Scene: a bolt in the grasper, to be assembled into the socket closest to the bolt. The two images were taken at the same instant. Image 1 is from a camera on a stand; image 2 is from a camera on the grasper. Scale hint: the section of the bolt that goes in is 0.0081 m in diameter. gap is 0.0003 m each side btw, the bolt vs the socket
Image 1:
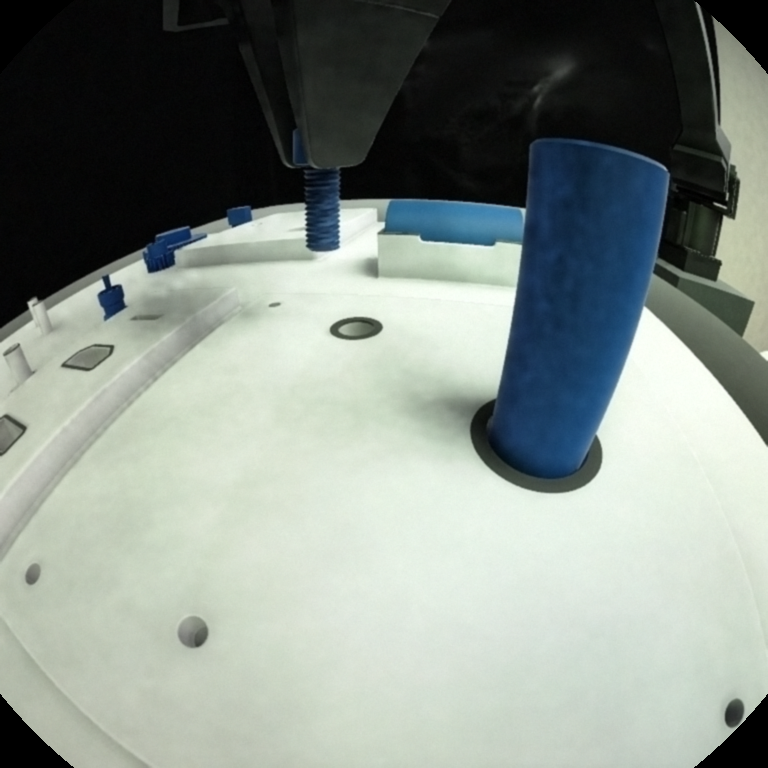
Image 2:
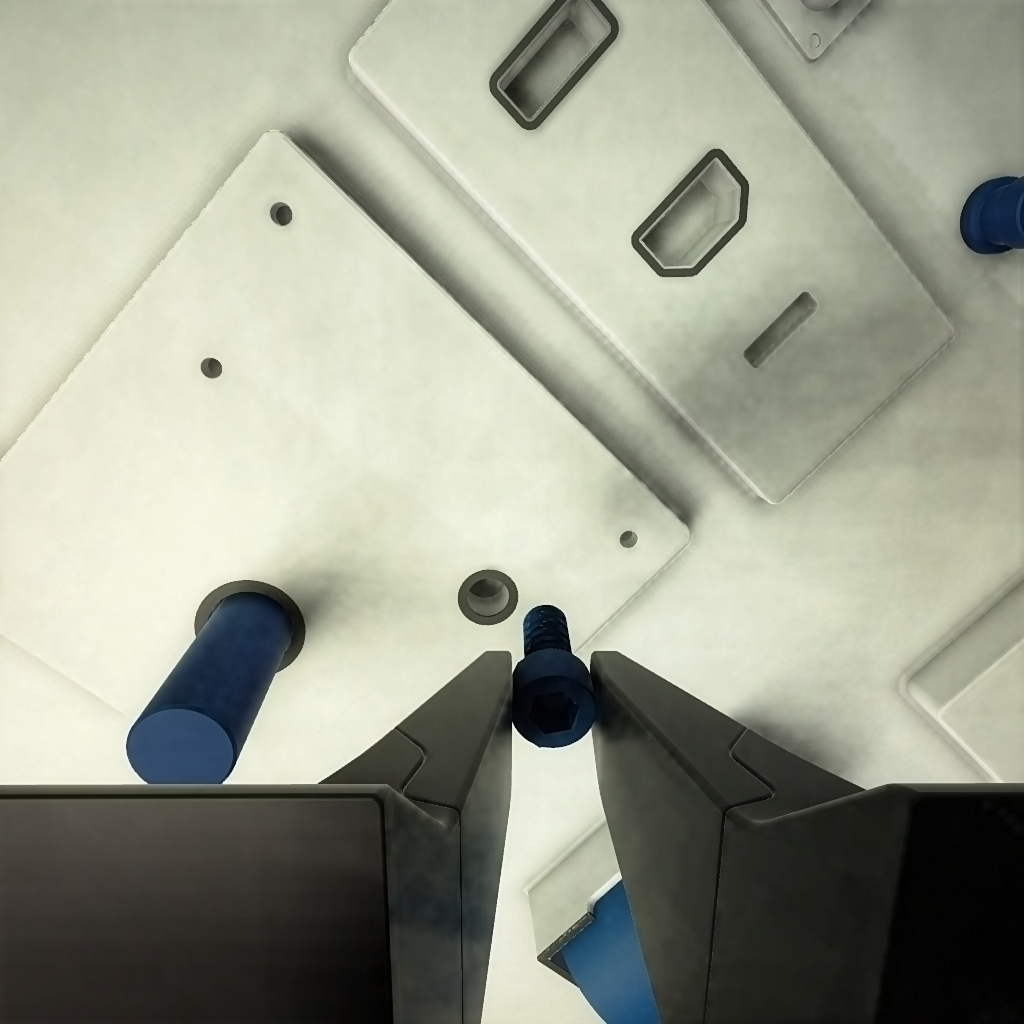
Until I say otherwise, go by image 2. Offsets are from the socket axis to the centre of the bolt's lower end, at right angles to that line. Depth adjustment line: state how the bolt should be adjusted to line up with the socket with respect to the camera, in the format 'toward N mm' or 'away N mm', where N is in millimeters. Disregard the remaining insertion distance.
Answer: away 1 mm

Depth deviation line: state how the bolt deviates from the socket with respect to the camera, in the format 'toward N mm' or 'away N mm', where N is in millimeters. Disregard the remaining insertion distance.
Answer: toward 1 mm

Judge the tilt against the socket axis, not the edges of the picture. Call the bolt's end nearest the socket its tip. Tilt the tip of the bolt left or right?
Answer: Left

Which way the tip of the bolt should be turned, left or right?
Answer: It should be turned to the left.

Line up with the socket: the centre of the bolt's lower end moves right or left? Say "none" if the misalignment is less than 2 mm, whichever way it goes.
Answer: left

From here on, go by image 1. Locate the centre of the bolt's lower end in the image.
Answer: (322, 247)

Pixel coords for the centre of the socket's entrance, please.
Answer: (356, 327)

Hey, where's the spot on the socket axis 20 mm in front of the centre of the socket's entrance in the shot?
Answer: (351, 245)

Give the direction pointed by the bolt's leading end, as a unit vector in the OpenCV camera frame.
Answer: [-0.05, 0.78, 0.63]

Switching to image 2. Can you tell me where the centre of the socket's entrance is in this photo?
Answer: (488, 597)

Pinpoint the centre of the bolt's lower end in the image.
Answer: (544, 623)

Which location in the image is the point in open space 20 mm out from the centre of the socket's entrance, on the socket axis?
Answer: (495, 642)

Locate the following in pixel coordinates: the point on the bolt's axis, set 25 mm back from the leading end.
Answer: (552, 699)

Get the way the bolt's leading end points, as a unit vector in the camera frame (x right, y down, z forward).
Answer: [0.00, -0.31, 0.95]

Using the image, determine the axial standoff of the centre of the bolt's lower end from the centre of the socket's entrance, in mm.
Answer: 19 mm

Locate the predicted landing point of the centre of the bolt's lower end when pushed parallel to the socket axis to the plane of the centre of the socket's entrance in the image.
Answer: (532, 583)

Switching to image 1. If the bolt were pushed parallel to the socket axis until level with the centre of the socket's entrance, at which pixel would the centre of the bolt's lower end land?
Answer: (329, 317)
